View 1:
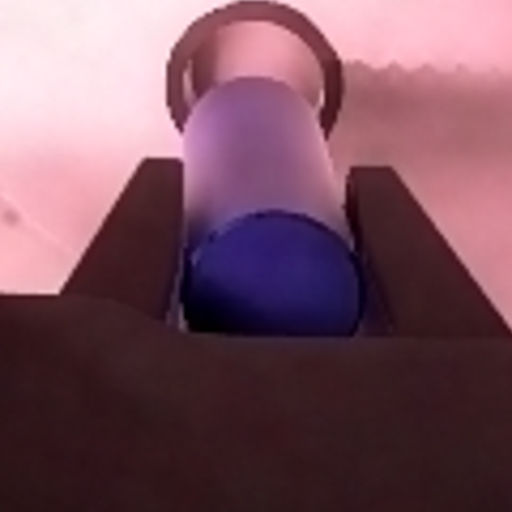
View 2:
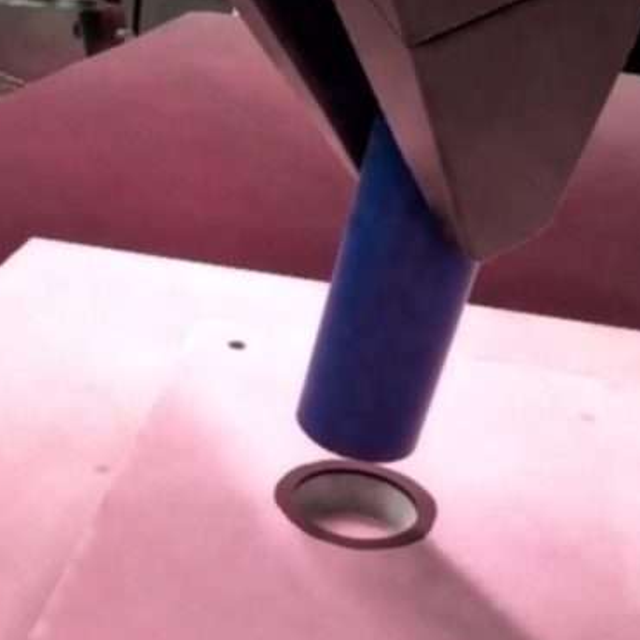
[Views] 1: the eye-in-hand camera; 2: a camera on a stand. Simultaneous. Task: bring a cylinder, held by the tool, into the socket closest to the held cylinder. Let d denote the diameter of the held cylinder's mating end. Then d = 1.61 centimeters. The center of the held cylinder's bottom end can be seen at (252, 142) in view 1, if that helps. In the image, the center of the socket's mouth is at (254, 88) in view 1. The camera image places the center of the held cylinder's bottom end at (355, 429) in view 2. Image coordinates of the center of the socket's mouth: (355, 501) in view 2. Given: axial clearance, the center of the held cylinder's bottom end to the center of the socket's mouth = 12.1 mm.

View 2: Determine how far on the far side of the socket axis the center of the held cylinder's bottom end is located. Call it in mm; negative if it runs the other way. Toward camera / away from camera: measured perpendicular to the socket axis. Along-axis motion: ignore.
-2.2

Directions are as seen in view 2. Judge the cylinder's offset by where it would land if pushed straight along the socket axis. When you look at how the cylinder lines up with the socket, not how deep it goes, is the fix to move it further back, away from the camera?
Yes

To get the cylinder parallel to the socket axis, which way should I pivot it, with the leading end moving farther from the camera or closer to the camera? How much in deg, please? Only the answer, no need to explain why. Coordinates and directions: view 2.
Closer, 1°

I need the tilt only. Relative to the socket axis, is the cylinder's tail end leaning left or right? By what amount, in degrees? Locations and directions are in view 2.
Right, 7°

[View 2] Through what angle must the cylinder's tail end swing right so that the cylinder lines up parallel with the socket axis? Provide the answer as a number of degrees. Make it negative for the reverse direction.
-7
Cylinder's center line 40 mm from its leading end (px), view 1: (267, 259)
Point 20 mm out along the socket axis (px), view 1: (243, 143)
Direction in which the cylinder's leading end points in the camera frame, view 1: [-0.02, -0.09, 1.00]
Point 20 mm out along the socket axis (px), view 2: (378, 369)
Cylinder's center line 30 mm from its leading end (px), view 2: (423, 211)
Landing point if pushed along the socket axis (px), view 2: (342, 508)
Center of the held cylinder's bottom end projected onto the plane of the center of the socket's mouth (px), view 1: (258, 109)

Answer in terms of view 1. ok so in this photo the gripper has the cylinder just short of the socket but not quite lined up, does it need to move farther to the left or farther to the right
farther to the left

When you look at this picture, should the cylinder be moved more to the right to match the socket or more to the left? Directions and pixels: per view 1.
left
